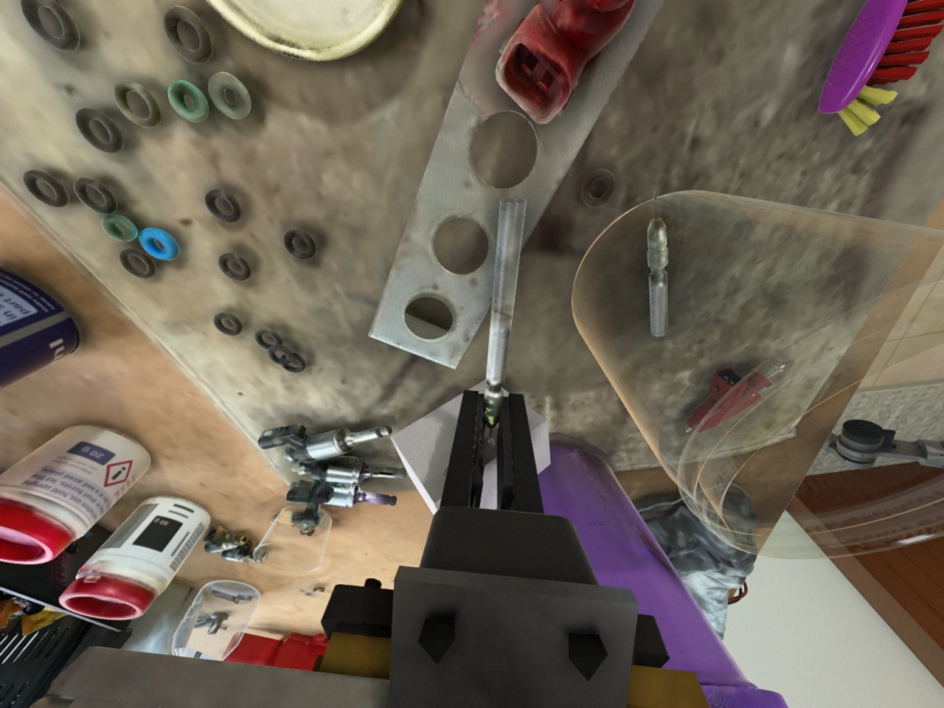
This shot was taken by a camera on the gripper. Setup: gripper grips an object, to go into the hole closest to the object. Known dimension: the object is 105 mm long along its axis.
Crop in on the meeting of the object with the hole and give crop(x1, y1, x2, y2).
crop(430, 370, 530, 470)
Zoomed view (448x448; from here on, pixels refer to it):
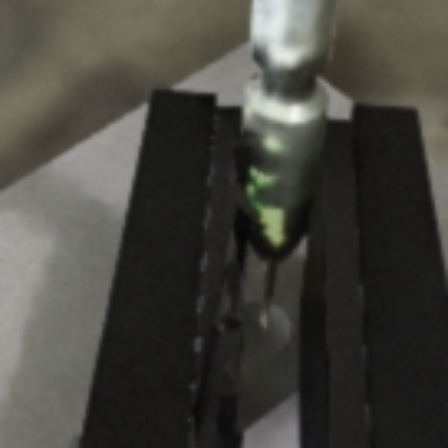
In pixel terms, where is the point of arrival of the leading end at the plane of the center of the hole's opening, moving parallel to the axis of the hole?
x=268, y=346
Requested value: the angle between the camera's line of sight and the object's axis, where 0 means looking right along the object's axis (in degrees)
40
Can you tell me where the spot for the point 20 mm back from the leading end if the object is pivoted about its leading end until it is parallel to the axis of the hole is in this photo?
x=234, y=194
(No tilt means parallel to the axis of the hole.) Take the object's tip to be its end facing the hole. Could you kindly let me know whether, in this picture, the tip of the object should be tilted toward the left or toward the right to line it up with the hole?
The tip should be tilted toward the right.
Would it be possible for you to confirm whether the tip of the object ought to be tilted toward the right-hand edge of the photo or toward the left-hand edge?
It ought to be tilted toward the right-hand edge.
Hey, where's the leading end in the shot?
x=264, y=328
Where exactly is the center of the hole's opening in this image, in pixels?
x=254, y=331
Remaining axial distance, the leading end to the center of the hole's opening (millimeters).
3 mm
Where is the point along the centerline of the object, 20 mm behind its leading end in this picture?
x=278, y=192
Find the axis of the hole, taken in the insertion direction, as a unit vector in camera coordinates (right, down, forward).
[0.18, 0.82, 0.54]
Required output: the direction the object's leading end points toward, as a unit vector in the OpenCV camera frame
[-0.04, 0.83, 0.56]
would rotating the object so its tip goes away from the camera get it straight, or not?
no
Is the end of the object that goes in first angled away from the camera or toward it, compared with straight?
away
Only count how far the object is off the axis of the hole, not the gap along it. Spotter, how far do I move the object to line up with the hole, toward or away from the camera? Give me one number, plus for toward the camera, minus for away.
-2 mm
